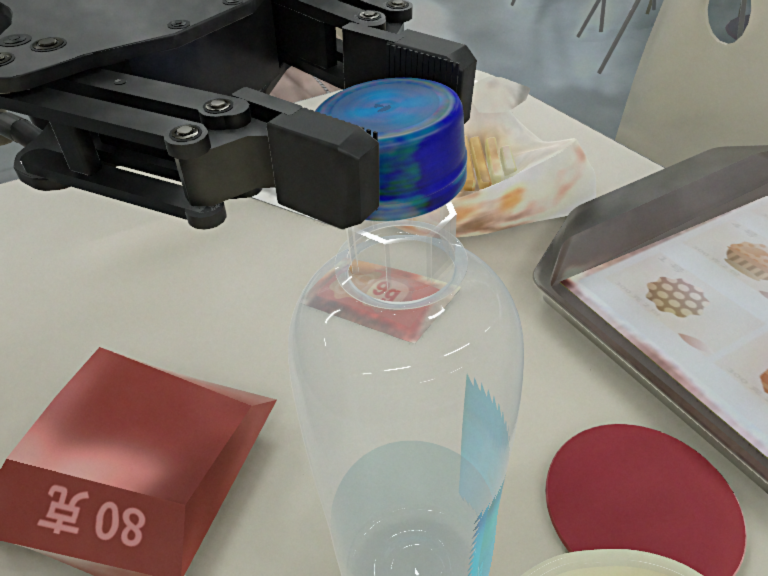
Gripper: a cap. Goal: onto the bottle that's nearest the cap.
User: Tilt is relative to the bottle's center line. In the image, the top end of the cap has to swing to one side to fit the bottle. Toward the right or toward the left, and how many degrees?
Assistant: Toward the right, 3.7°

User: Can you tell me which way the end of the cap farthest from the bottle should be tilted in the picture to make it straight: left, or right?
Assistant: Right

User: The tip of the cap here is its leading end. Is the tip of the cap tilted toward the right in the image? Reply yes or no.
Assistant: yes
